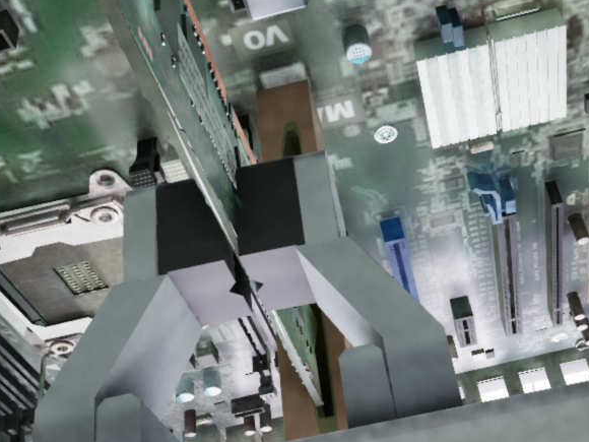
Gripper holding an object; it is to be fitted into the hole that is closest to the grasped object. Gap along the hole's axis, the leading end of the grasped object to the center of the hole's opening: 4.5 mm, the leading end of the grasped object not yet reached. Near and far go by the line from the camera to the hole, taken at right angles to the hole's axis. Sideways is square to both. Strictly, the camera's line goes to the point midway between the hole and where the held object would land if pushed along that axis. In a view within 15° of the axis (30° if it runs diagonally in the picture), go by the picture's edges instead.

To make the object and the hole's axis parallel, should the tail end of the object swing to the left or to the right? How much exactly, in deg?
0 degrees
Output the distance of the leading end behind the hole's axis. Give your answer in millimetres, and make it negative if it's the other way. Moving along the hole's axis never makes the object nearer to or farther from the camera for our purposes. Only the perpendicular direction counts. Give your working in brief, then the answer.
Leading end at [311, 341], hole at [315, 352]
Gap along the axis ≈ 4.5 mm
Pushed straight in, it lands at [315, 350]
Its miss has a component of 1.4 px away from the viewer
Scale that way ≈ 3.71 px/mm
Offset = 1.4 / 3.71 = 0.4 mm
Answer: 0.4
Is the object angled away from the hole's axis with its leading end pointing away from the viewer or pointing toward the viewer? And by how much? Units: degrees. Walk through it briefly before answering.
If it were straight, the object would be seen about 32° from end-on
It's seen about 23° from end-on
Its tail end leans 32 - 23 = 9° toward the viewer, so its leading end points away from the viewer
Answer: Away, 9 degrees
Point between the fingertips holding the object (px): [236, 184]
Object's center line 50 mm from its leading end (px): [264, 239]
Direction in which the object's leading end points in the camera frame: [0.13, 0.53, 0.84]
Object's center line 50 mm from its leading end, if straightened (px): [251, 209]
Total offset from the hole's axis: 0.4 mm
